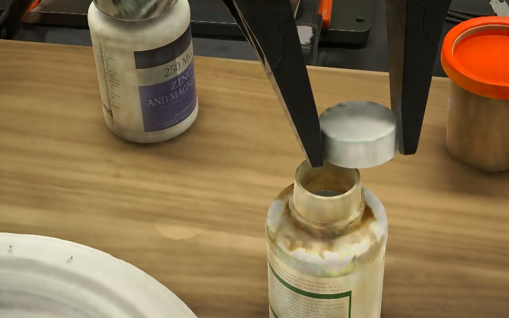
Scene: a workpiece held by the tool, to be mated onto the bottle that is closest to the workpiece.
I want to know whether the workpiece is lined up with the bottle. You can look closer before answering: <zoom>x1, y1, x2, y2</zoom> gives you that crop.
<zoom>230, 40, 440, 250</zoom>
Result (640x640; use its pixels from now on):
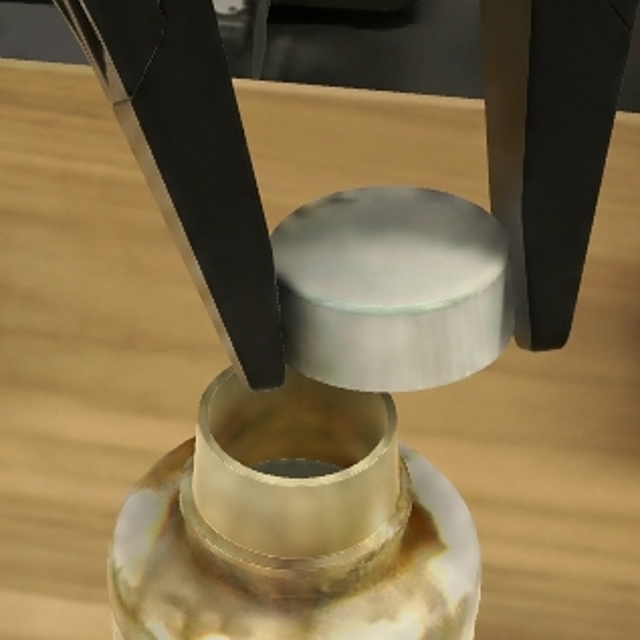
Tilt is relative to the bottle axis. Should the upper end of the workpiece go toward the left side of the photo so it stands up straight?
No
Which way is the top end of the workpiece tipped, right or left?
It's tipped left.
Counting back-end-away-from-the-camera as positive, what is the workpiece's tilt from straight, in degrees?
9.3 degrees
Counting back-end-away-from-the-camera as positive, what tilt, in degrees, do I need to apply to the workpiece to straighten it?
-9.3 degrees
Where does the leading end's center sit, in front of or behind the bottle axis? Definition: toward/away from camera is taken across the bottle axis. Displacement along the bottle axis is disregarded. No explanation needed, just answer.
behind
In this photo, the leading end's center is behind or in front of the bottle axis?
behind
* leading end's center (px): [389, 327]
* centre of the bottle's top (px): [297, 414]
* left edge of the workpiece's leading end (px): [264, 327]
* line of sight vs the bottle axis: 46.3°
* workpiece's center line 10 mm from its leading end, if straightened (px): [392, 258]
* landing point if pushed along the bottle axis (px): [388, 351]
